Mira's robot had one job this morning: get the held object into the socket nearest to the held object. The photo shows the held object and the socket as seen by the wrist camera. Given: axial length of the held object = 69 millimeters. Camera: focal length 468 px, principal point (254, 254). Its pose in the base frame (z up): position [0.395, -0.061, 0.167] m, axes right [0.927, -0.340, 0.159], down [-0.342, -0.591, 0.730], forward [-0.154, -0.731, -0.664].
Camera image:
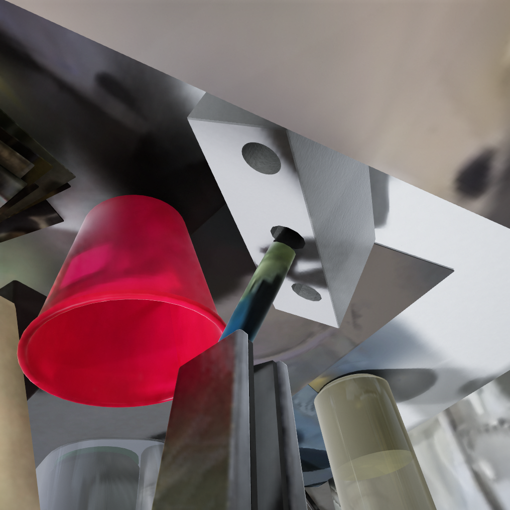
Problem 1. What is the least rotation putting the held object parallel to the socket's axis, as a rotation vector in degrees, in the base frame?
[-2, 2, -2]
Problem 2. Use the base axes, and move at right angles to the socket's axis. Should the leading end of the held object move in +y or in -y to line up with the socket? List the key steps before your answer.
Move right ≈ -0.5 mm, along [0.67, -0.54, 0.51]
Move away from the camera ≈ -6.3 mm, along [-0.43, -0.84, -0.32]
y: -0.5 × -0.54 + -6.3 × -0.84 = 5.6 mm
Answer: +y
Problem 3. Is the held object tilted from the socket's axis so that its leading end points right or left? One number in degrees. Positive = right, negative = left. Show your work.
Leading end at (283, 249)
30 mm back along its center line: (245, 322)
If it were straight, that would be at (246, 321)
The difference has a component of 0.2 px left
At about 3.05 px/mm, that's 0.2 / 3.05 = 0.1 mm
Its rear end leans asin(0.1 / 30) = 0° that way
Answer: 0
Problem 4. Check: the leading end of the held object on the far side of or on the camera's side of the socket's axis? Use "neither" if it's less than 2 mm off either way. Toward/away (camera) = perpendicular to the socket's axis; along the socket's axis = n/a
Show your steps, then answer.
Leading end at (283, 249), socket at (287, 237)
Gap along the axis ≈ 1.5 mm
Pushed straight in, it lands at (285, 246)
Its miss has a component of 8.8 px away from the camera
Scale that way ≈ 1.39 px/mm
Offset = 8.8 / 1.39 = 6.3 mm
Answer: Far side
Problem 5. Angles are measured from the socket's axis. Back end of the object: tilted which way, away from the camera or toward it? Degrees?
Away from the camera, 3°
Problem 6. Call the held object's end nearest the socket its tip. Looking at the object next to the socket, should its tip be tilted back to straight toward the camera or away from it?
Its tip should be tilted back away from the camera.
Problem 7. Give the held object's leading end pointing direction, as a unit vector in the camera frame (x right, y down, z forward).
[0.44, -0.81, 0.39]
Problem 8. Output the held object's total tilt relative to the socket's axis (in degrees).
3°
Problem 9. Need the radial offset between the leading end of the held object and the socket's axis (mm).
6.3 mm
